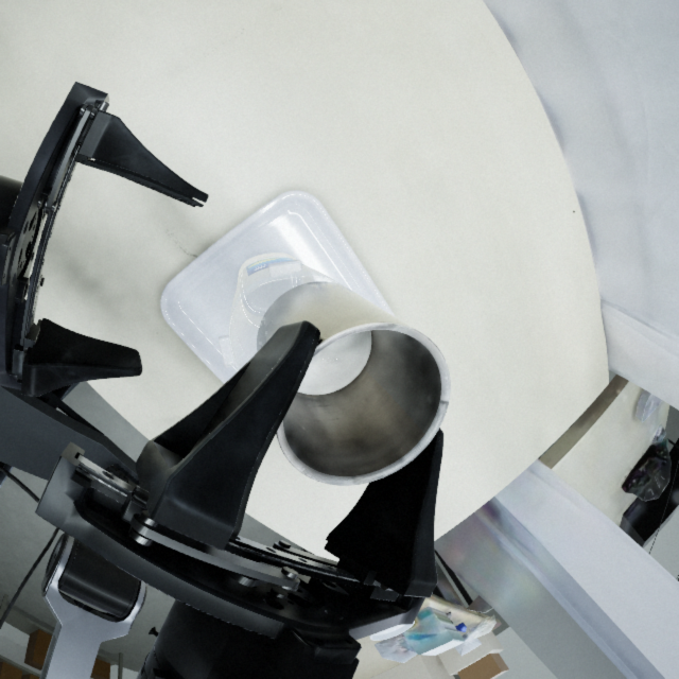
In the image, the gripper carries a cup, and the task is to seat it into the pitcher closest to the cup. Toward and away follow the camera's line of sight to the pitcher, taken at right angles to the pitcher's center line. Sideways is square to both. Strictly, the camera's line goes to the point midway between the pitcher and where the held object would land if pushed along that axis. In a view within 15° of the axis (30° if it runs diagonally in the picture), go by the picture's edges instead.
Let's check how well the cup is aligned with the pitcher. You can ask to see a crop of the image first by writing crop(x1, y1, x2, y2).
crop(160, 220, 450, 510)
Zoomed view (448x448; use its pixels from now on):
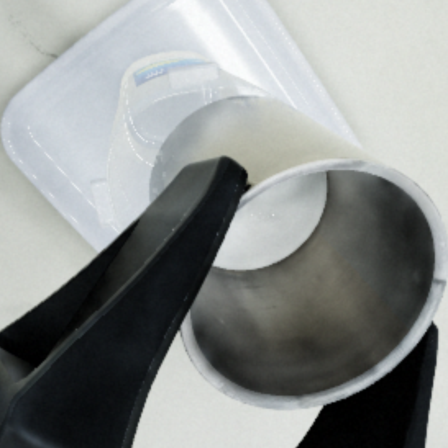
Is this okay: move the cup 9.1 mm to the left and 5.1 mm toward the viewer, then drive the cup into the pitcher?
Yes. It's already straight, so go ahead.
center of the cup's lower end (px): [244, 188]
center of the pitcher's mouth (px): [215, 188]
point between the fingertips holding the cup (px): [327, 259]
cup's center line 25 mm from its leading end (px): [262, 213]
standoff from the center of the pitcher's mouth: 1.0 mm
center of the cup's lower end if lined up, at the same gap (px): [215, 189]
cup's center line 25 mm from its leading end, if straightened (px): [261, 214]
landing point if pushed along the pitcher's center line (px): [243, 187]
